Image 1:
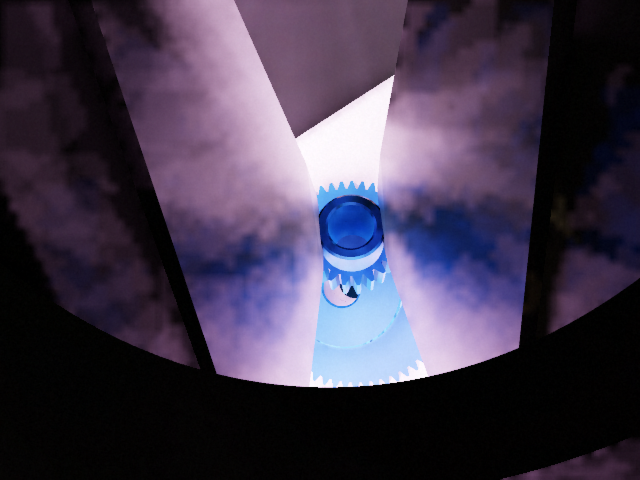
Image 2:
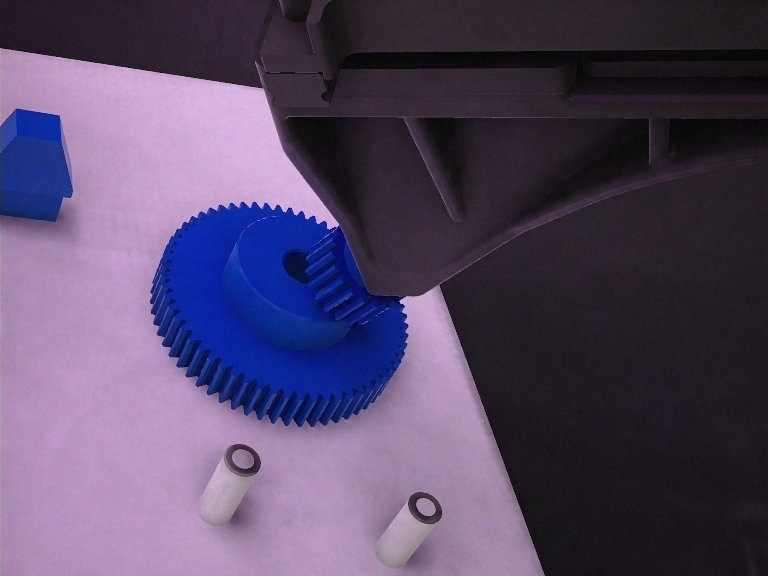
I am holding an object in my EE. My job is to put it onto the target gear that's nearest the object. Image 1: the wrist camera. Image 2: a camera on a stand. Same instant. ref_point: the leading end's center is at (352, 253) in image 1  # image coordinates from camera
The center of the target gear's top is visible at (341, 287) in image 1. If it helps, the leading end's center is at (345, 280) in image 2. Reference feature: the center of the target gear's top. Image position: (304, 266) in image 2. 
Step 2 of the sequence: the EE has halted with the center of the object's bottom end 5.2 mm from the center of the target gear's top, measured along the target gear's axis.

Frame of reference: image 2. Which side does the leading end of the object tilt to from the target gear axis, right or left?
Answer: left
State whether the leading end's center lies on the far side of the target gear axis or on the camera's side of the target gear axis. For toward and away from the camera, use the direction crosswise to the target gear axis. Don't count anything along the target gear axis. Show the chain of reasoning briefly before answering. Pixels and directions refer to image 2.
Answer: Image 2: leading end at (345, 280), target gear at (304, 266)
Image 1: leading end at (352, 253), target gear at (341, 287)
Let g be the gap along the axis, d the offset away from image 2's camera, and s the offset to the right in image 2
s ≈ 9.9 mm
In image 2 it looks 1.4 mm out along the axis: 0.75 g + 0.67 d - 0.02 s = 1.4
In image 1 it looks -6.2 mm out along the axis: 0.23 g + 0.87 d - 0.44 s = -6.2
Solving: g = 5.3 mm, d = -3.5 mm
So: camera's side
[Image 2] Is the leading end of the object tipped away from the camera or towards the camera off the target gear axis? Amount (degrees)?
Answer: away, 8 degrees
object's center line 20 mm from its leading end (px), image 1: (350, 226)
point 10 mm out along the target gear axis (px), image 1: (332, 291)
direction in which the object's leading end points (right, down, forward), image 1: [0.09, 0.32, 0.94]
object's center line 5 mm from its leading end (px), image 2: (358, 271)
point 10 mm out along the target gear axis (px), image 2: (319, 237)
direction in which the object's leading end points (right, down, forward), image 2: [-0.60, 0.38, 0.71]
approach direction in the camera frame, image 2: [-0.38, 0.65, 0.65]
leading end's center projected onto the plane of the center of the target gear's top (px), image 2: (337, 295)
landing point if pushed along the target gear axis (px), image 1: (355, 252)
